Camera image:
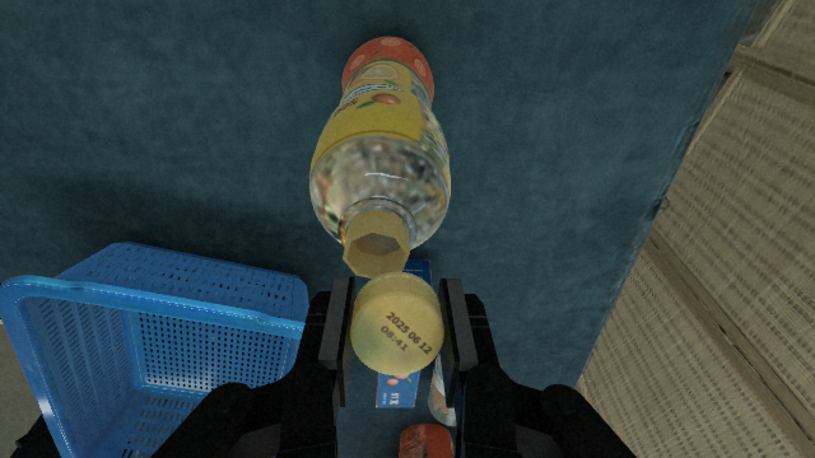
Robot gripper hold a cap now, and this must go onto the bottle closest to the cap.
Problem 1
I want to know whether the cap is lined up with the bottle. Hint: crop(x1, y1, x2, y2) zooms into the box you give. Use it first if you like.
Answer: crop(260, 190, 490, 420)
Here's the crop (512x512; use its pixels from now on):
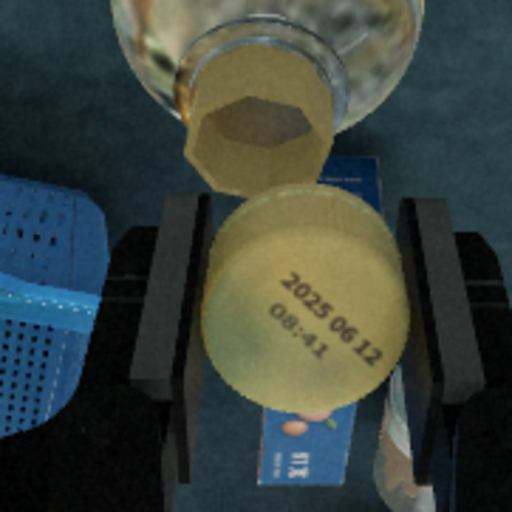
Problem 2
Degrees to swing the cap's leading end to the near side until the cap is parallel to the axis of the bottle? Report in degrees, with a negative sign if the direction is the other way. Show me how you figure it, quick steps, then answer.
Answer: Leading end at (304, 271)
10 mm back along its center line: (305, 303)
If it were straight, that would be at (304, 322)
The difference has a component of 15.6 px to the near side
At about 4.32 px/mm, that's 15.6 / 4.32 = 3.6 mm
Its rear end leans asin(3.6 / 10) = 21° that way, so its leading end points to the far side
=> 21
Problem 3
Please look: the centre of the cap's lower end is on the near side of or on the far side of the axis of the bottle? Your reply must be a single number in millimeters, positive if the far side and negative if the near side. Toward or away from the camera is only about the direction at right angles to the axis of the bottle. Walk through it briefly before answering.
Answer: Leading end at (304, 271), bottle at (257, 148)
Gap along the axis ≈ 19.1 mm
Pushed straight on, it lands at (305, 188)
Its miss has a component of 38.9 px to the far side
Scale that way ≈ 4.29 px/mm
Offset = 38.9 / 4.29 = 9.1 mm
=> 9.1
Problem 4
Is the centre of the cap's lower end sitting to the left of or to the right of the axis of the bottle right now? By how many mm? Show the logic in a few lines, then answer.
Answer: Leading end at (304, 271), bottle at (257, 148)
Gap along the axis ≈ 19.1 mm
Pushed straight on, it lands at (305, 188)
Its miss has a component of 48.5 px right
Scale that way ≈ 5.79 px/mm
Offset = 48.5 / 5.79 = 8.4 mm
=> 8.4 mm right
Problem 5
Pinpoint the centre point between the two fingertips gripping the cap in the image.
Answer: (305, 264)
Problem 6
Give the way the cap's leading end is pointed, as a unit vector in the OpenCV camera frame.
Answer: [-0.04, -0.28, 0.96]
